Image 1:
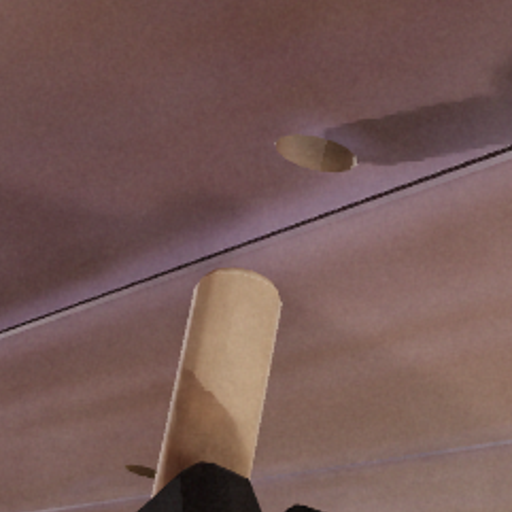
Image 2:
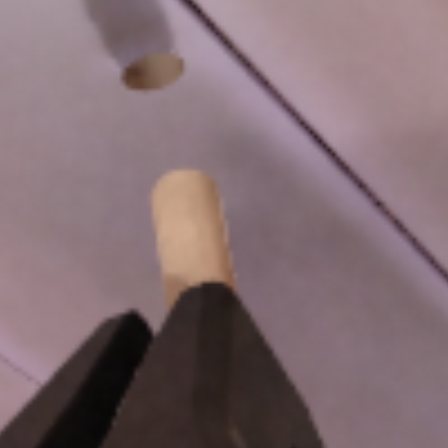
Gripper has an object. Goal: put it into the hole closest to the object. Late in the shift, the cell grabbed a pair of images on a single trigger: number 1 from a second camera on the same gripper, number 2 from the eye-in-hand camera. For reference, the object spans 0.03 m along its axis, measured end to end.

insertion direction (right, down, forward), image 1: [0.23, -0.94, 0.25]

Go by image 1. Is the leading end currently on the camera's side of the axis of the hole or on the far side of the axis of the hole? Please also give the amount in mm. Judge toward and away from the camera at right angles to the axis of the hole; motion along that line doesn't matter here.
far side, 2.3 mm

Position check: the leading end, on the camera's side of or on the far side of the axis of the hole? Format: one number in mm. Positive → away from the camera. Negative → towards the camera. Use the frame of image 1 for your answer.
2.3
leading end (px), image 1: (240, 286)
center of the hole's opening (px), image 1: (316, 153)
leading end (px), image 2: (183, 187)
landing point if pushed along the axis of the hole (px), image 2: (156, 95)
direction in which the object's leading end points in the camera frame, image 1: [0.17, -0.89, 0.43]
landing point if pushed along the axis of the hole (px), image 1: (272, 157)
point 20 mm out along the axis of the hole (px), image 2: (215, 282)
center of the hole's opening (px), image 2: (153, 72)

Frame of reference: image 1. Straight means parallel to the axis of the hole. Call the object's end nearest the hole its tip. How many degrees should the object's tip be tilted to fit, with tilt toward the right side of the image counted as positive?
3°

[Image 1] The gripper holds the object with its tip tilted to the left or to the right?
The tip is tilted to the left.

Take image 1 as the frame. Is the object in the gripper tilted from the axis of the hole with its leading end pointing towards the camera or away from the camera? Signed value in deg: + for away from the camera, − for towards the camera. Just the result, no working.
11
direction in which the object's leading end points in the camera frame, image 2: [-0.03, -0.62, 0.79]
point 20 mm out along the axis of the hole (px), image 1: (244, 446)
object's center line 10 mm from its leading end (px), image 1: (213, 424)
